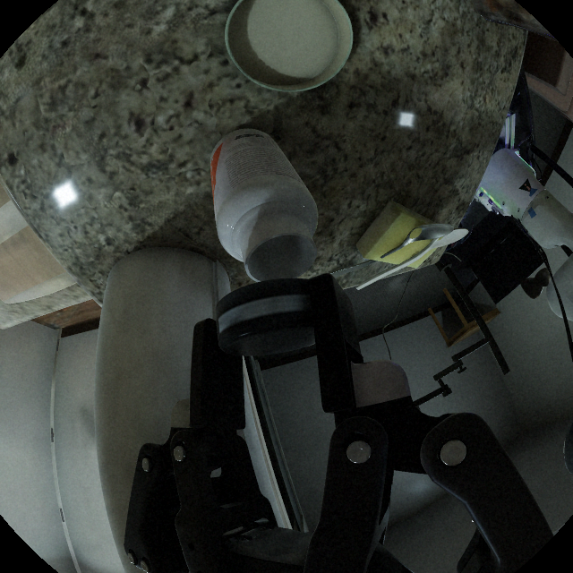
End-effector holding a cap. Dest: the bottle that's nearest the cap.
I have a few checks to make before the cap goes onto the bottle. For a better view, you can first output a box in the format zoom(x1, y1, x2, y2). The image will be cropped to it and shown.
zoom(140, 210, 350, 420)
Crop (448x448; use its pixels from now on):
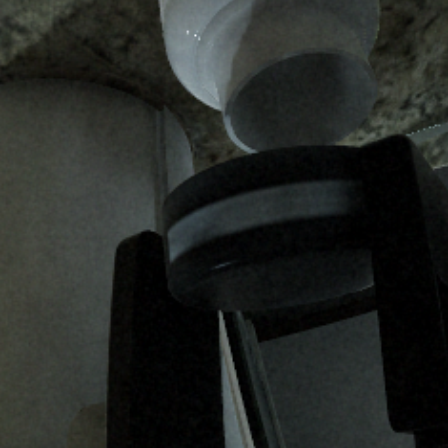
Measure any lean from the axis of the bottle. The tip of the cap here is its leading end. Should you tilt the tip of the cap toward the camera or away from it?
away
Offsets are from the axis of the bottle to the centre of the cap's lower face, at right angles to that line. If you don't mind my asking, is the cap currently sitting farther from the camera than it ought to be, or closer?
closer
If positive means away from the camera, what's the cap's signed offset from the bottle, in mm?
-6 mm
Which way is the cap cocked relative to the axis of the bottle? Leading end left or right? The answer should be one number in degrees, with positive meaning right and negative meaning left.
7
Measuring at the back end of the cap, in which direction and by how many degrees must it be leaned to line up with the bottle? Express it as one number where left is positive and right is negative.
-7°
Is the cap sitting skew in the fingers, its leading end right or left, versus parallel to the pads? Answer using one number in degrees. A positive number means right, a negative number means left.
0
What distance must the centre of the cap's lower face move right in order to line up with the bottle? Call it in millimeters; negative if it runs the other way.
9
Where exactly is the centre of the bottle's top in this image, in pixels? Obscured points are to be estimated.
(302, 108)
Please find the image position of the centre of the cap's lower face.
(282, 201)
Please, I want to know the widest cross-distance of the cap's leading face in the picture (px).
244 px
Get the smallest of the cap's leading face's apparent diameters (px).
91 px
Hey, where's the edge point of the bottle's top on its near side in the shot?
(287, 52)
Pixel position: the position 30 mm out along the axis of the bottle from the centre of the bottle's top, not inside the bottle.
(349, 238)
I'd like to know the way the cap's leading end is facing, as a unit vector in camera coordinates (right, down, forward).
[-0.18, -0.89, 0.41]
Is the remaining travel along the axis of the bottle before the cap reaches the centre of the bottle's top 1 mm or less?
No
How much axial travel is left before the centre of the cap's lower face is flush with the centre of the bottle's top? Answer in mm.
23 mm
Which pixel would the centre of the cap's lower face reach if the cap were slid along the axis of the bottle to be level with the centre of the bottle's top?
(254, 103)
